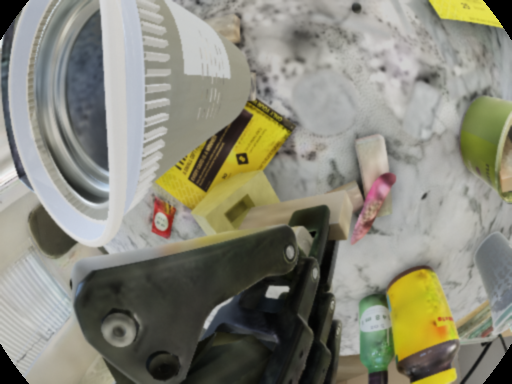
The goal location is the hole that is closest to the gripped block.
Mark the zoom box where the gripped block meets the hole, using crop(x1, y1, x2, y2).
crop(170, 60, 380, 270)
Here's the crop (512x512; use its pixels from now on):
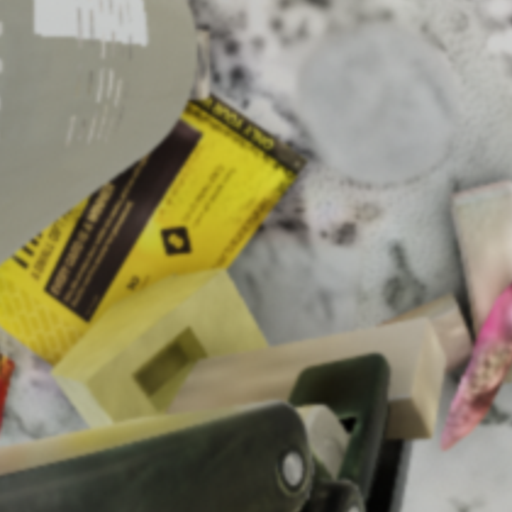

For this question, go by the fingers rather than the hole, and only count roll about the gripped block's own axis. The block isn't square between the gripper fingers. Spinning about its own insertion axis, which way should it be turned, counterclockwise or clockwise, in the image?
clockwise

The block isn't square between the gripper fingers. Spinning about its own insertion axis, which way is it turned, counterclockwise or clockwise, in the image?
counterclockwise

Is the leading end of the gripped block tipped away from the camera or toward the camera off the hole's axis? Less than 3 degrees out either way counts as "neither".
Toward

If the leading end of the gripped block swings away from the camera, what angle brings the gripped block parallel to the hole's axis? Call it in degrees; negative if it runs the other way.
10.2

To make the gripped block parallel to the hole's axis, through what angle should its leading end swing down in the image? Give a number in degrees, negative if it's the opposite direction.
-11.9

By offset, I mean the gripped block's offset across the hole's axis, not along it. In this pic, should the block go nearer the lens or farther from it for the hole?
Nearer

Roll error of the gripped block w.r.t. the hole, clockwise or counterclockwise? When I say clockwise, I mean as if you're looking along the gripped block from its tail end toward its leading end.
Counterclockwise

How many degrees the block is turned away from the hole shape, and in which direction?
8.1° counterclockwise
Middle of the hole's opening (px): (173, 368)
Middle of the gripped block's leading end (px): (193, 403)
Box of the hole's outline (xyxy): [131, 325, 212, 413]
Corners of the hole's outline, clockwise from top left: (131, 374), (189, 325), (212, 363), (158, 413)
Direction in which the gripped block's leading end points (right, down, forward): [-0.71, 0.18, 0.68]
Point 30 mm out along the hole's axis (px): (230, 376)
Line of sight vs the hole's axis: 29.8 degrees
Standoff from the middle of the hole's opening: 5.1 mm
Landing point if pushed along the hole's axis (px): (185, 401)
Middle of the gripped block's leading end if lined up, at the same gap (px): (182, 370)
